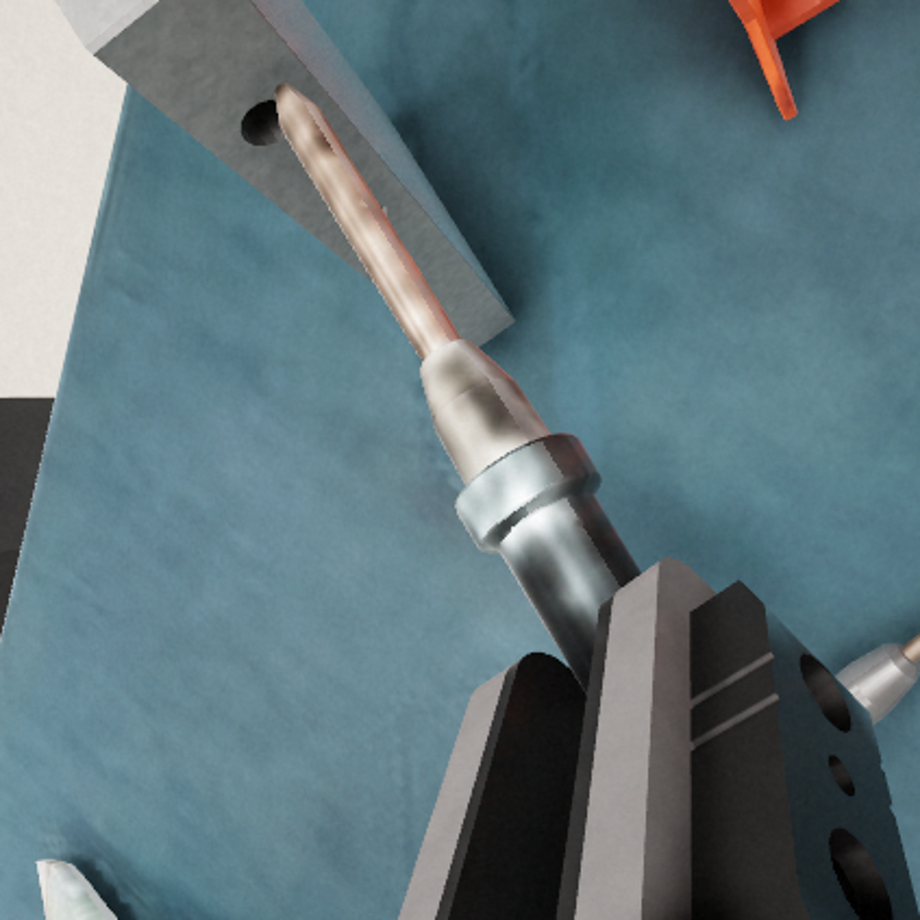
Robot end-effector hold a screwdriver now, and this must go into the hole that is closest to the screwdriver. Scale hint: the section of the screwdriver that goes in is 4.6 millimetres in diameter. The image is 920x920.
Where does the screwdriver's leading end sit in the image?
(283, 91)
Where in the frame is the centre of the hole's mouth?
(268, 123)
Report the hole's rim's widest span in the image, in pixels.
58 px
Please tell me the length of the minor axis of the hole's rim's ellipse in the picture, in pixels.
43 px
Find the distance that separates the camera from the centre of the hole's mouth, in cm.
11.8 cm
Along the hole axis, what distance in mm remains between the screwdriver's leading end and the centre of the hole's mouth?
4 mm
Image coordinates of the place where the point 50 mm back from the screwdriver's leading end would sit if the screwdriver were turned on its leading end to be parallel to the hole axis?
(538, 498)
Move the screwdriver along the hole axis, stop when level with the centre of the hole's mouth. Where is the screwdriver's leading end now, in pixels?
(265, 61)
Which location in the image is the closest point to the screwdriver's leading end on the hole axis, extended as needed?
(285, 150)
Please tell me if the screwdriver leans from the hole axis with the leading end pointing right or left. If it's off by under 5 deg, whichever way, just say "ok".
ok
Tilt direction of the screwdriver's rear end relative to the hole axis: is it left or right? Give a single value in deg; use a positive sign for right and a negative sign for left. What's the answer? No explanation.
-1
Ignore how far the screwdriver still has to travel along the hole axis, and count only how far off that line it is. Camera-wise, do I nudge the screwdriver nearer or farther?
farther
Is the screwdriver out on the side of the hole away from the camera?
No
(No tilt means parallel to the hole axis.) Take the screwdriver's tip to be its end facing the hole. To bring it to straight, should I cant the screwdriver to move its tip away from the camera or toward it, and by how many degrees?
Tip toward the camera, 5°
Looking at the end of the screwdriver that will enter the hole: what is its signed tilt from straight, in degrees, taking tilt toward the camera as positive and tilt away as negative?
-5°
